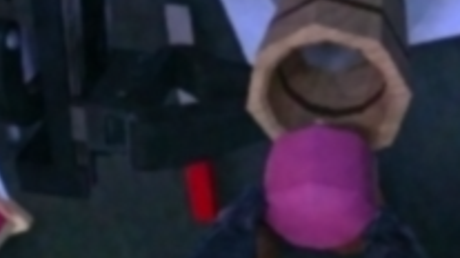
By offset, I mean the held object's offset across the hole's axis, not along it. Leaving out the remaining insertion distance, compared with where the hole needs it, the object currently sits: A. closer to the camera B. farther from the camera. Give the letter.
B
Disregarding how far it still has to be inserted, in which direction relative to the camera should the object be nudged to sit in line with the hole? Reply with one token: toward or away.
toward
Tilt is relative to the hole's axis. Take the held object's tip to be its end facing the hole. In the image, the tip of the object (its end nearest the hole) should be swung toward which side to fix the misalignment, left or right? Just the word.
right
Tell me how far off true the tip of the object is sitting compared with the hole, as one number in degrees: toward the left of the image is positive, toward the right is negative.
5°
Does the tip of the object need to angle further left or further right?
Further right
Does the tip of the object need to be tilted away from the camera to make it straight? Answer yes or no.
yes
